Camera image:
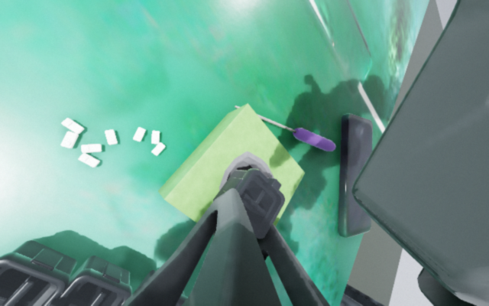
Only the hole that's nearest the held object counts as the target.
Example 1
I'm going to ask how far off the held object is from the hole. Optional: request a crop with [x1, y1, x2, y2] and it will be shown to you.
[170, 90, 320, 240]
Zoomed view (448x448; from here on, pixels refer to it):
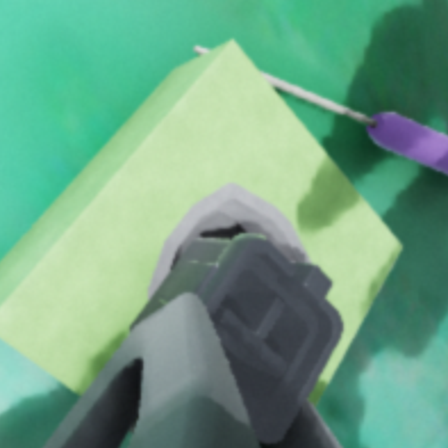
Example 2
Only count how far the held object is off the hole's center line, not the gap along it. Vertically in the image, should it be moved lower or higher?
Higher
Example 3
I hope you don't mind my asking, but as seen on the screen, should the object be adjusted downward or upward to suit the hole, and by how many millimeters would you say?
Upward, 9.9 mm
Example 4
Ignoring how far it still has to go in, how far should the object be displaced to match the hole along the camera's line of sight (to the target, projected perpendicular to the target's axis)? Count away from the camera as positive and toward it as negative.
+8.2 mm
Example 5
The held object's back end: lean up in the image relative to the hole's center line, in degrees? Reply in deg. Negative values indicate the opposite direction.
0
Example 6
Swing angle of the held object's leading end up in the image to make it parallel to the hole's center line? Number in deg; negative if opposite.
0
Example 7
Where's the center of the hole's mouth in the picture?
[239, 282]
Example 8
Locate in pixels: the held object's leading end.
[204, 319]
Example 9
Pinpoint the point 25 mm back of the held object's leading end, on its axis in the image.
[273, 341]
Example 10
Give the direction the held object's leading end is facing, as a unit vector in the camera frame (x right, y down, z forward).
[-0.52, 0.05, 0.85]
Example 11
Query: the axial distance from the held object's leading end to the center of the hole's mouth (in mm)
2.3 mm
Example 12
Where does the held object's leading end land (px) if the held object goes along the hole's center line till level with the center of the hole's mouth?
[199, 317]
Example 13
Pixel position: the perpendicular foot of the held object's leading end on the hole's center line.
[244, 283]
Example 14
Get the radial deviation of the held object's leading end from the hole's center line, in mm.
12.8 mm
